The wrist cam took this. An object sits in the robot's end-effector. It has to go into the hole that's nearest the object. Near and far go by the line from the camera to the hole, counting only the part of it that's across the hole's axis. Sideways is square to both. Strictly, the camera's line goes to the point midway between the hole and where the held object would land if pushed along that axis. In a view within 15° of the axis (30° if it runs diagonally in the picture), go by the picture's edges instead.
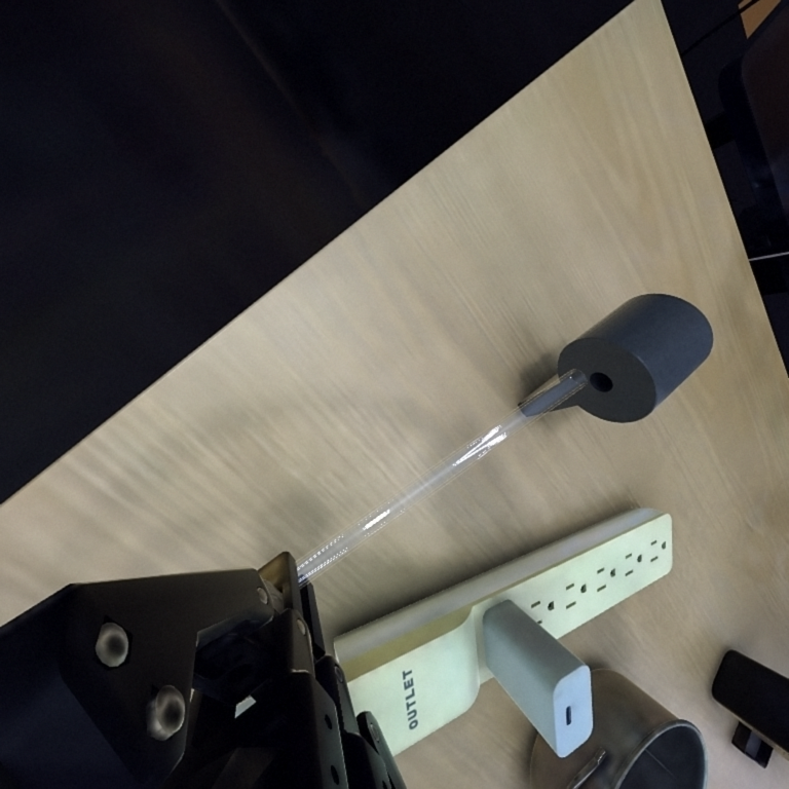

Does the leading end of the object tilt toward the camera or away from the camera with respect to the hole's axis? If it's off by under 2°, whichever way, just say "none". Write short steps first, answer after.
Leading end at (578, 377)
50 mm back along its center line: (497, 434)
If it were straight, that would be at (506, 436)
The difference has a component of 5.9 px away from the camera
At about 1.1 px/mm, that's 5.9 / 1.1 = 5.4 mm
Its back end leans asin(5.4 / 50) = 6° that way, so its leading end points toward the camera
Final answer: toward

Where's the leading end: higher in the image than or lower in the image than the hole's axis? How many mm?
higher, 8.1 mm

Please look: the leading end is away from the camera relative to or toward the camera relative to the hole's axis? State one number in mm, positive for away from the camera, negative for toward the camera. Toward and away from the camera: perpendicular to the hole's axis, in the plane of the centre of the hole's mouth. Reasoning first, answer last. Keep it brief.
Leading end at (578, 377), hole at (600, 382)
Gap along the axis ≈ 5.0 mm
Pushed straight in, it lands at (585, 372)
Its miss has a component of 3.1 px away from the camera
Scale that way ≈ 1.62 px/mm
Offset = 3.1 / 1.62 = 1.9 mm
Final answer: +1.9
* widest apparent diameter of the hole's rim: 25 px
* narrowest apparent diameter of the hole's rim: 17 px
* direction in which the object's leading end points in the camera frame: [0.83, -0.52, 0.20]
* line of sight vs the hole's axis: 46°
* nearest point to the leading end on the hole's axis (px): (594, 387)
